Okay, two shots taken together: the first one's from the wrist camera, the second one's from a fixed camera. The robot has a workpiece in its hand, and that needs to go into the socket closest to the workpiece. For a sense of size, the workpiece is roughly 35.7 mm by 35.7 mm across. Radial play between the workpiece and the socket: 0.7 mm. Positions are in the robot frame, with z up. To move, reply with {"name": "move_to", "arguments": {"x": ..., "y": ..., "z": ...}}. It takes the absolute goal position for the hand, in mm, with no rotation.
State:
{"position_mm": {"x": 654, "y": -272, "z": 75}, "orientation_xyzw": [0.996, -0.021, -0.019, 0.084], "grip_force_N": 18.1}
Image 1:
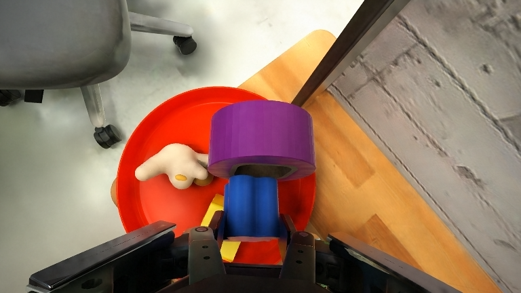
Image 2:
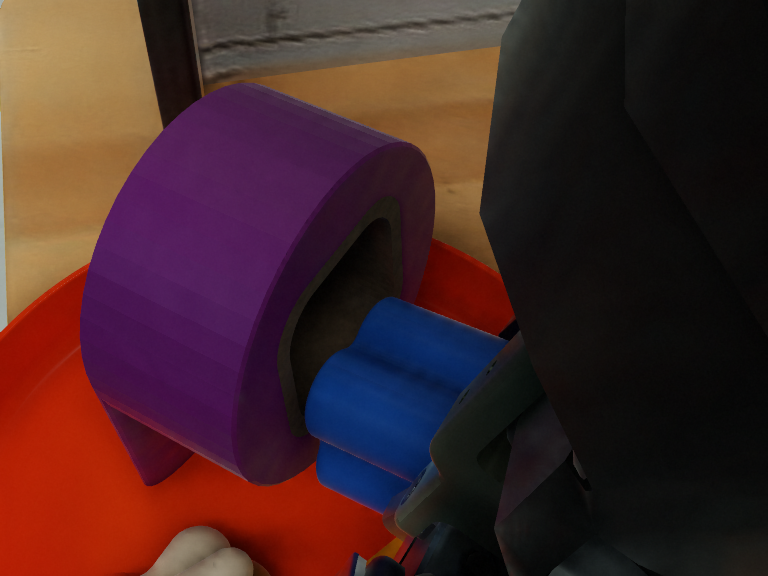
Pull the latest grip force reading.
18.1 N
